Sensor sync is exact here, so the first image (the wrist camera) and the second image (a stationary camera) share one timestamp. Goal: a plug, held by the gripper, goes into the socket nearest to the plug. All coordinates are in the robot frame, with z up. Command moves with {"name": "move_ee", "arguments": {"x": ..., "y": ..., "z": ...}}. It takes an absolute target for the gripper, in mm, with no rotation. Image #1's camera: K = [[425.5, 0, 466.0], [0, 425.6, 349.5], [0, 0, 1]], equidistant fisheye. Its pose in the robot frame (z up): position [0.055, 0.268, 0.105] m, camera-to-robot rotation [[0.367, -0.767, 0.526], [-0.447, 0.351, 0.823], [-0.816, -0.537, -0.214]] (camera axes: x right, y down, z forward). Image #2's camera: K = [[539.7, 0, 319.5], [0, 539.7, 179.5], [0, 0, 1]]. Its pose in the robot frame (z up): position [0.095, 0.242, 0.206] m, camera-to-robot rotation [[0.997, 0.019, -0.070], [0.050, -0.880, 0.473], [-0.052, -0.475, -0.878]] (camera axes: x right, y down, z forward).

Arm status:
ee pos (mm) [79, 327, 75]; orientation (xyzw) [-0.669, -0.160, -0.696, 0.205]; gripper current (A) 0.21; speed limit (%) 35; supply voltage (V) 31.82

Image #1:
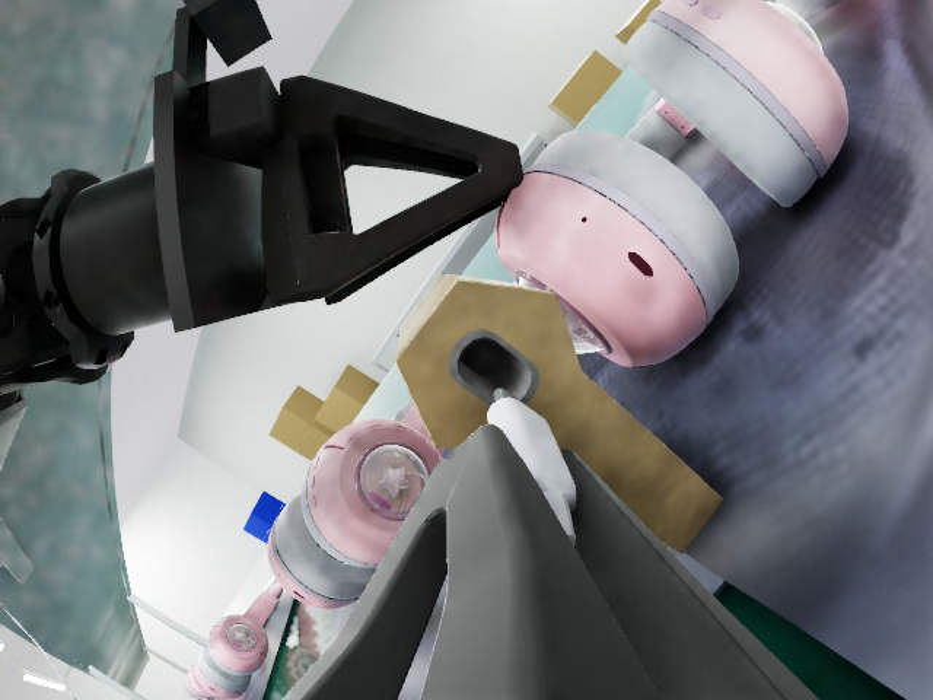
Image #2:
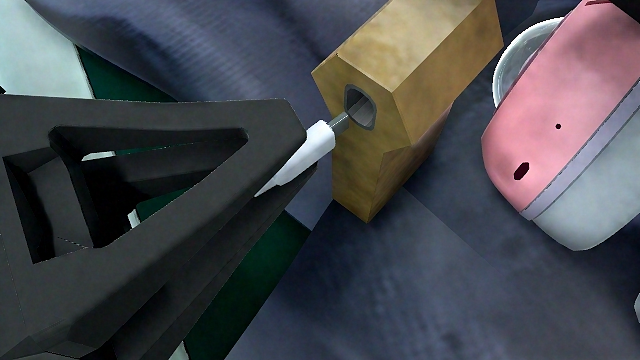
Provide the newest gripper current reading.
0.21 A
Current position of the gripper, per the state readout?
[79, 327, 75]
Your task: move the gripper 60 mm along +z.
{"name": "move_ee", "arguments": {"x": 79, "y": 327, "z": 135}}
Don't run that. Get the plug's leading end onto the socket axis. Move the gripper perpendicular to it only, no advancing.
{"name": "move_ee", "arguments": {"x": 81, "y": 325, "z": 80}}
